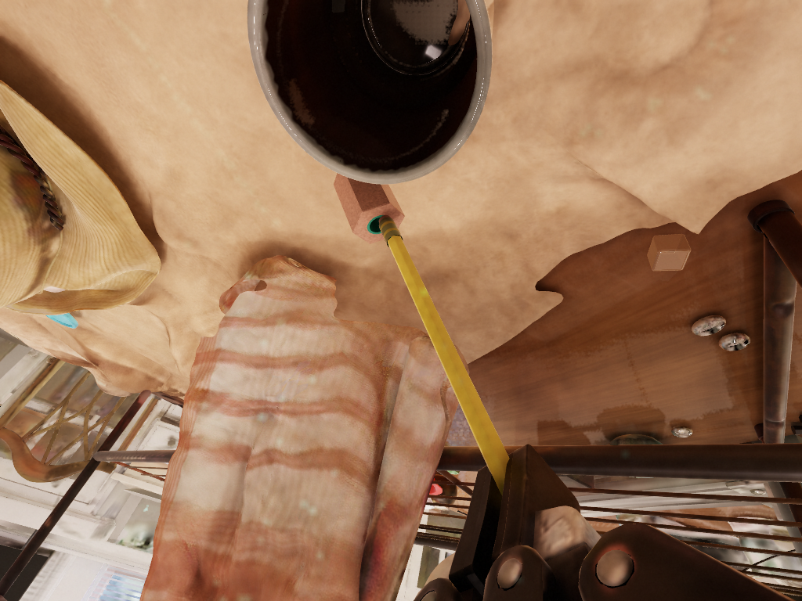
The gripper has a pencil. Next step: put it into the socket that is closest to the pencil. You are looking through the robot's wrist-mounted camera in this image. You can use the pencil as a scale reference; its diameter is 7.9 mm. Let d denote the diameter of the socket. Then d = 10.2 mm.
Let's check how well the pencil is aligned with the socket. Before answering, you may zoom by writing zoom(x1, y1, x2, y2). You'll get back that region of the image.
zoom(340, 170, 440, 270)
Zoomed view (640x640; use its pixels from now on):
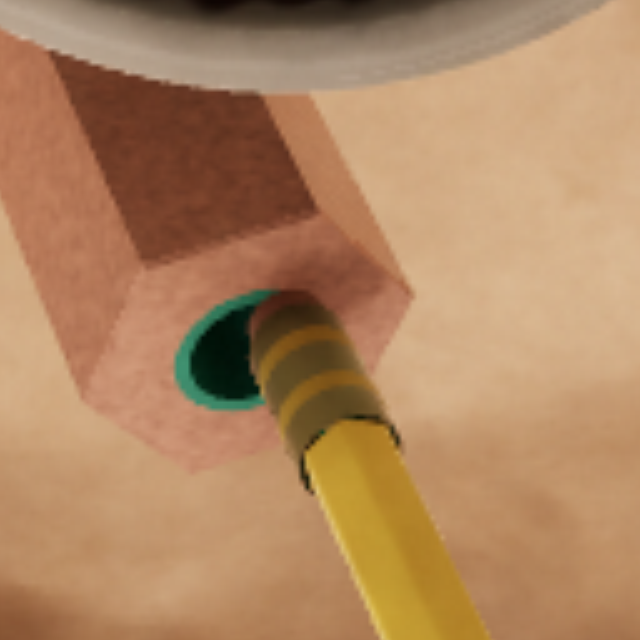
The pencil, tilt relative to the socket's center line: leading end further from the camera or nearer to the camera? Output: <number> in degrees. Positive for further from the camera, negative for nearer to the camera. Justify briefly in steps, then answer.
Leading end at [284, 317]
30 mm back along its center line: [402, 569]
If it were straight, that would be at [423, 609]
The difference has a component of 40.3 px nearer to the camera
At about 8.23 px/mm, that's 40.3 / 8.23 = 4.9 mm
Its rear end leans asin(4.9 / 30) = 9° that way, so its leading end points further from the camera
Final answer: 9
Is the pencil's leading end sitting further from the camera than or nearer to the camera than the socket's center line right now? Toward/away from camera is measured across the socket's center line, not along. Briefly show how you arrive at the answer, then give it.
Leading end at [284, 317], socket at [252, 351]
Gap along the axis ≈ 1.2 mm
Pushed straight in, it lands at [279, 306]
Its miss has a component of 29.3 px nearer to the camera
Scale that way ≈ 8.81 px/mm
Offset = 29.3 / 8.81 = 3.3 mm
Final answer: Nearer
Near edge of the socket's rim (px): [232, 310]
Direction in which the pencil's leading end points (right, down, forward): [-0.30, -0.72, 0.63]
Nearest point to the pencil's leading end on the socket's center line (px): [256, 362]
